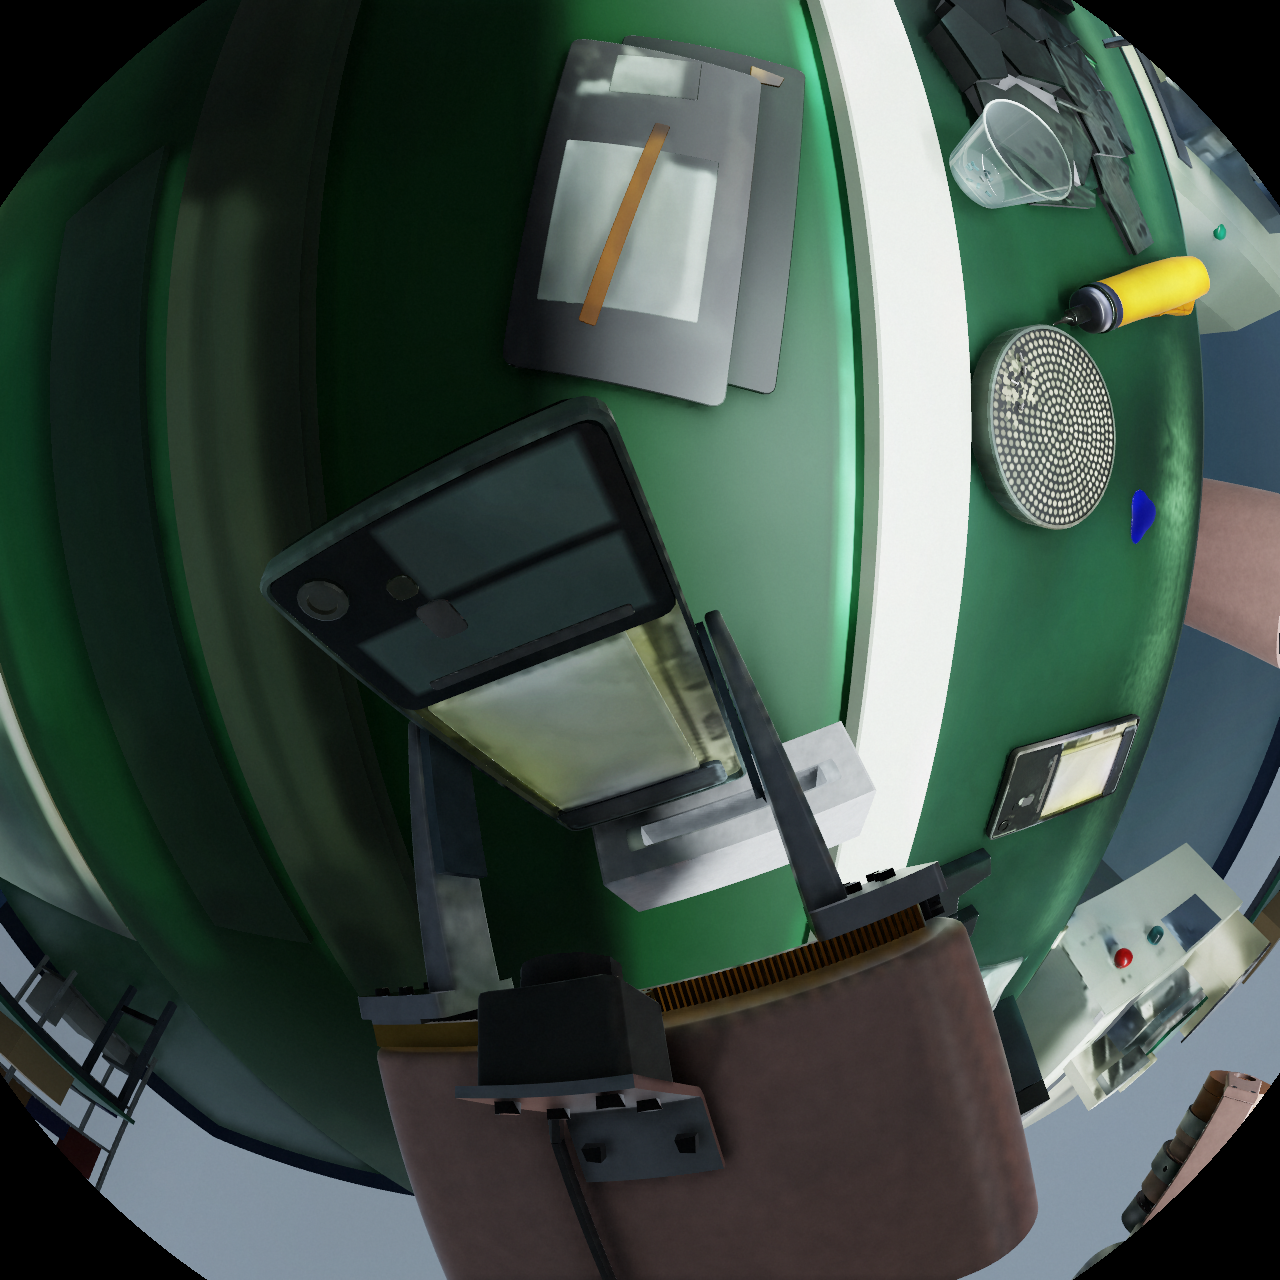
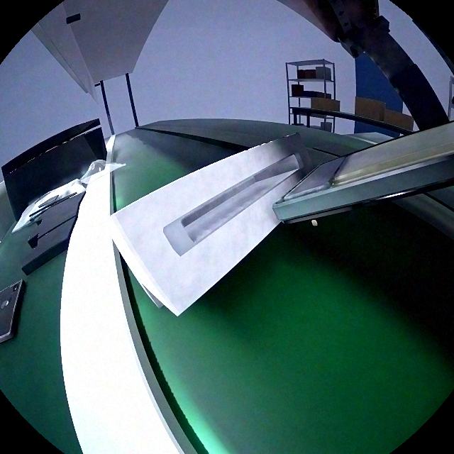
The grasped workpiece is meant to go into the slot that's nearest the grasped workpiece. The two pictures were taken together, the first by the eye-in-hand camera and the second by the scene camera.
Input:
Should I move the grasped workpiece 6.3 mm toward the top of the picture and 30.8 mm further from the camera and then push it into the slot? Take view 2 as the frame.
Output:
Not yet. That move goes the wrong way. Tilt the grasped workpiece's rear end 4° toward the bottom of the picture and 4° nearer to the camera, pivoting on its leading end. Shift the grasped workpiece 6.3 mm toward the top of the picture and 30.8 mm nearer to the camera. Then guide it straight in.
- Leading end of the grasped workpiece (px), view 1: (656, 798)
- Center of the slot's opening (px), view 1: (734, 806)
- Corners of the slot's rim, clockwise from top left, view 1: (639, 827), (819, 764), (827, 782), (644, 846)
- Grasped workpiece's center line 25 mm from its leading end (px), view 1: (638, 777)
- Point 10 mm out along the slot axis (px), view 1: (731, 797)
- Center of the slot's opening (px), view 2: (259, 184)
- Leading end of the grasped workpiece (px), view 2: (304, 186)
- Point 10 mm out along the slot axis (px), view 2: (278, 178)
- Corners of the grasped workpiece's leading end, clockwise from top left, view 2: (268, 207), (318, 164), (323, 175), (276, 225)
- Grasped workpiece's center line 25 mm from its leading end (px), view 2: (347, 172)
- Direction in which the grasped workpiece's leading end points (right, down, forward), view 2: [-0.62, 0.16, 0.77]
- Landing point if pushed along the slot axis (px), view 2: (298, 187)
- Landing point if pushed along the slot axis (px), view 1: (658, 801)
